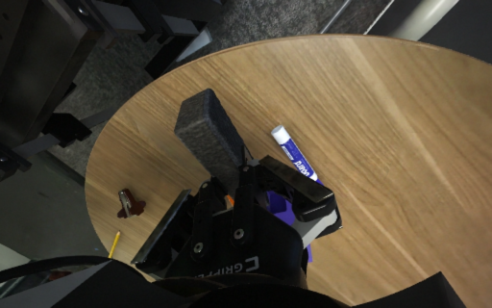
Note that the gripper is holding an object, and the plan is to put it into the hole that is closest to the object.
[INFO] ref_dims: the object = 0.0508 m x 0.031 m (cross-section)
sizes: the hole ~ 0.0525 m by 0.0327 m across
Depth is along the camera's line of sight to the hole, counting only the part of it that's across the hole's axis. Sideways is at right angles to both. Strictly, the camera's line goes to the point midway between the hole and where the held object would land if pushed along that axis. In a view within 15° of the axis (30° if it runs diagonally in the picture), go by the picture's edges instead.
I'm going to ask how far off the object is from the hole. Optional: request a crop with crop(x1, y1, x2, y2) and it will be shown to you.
crop(160, 80, 350, 270)
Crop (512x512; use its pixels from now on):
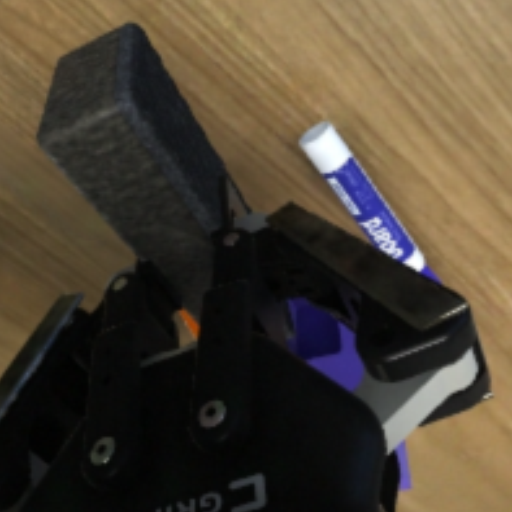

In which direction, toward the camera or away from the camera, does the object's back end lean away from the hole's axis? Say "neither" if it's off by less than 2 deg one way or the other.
neither

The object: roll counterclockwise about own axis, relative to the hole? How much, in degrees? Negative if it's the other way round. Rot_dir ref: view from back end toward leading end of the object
10

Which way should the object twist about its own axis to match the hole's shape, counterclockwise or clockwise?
clockwise

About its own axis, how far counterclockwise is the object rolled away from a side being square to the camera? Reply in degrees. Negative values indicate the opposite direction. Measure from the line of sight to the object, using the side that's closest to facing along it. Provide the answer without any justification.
-20

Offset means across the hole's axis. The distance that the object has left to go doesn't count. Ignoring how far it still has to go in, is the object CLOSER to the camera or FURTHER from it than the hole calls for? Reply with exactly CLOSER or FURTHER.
CLOSER

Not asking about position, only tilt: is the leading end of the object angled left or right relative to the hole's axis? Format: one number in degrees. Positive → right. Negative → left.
-1
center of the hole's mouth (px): (303, 308)
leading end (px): (254, 302)
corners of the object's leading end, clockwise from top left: (218, 272), (275, 249), (298, 338), (230, 362)
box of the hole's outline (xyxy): [270, 256, 342, 365]
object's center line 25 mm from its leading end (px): (231, 269)
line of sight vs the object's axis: 40 deg
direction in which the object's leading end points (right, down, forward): [0.41, 0.66, 0.63]
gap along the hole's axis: 28 mm
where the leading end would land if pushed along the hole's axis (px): (278, 332)
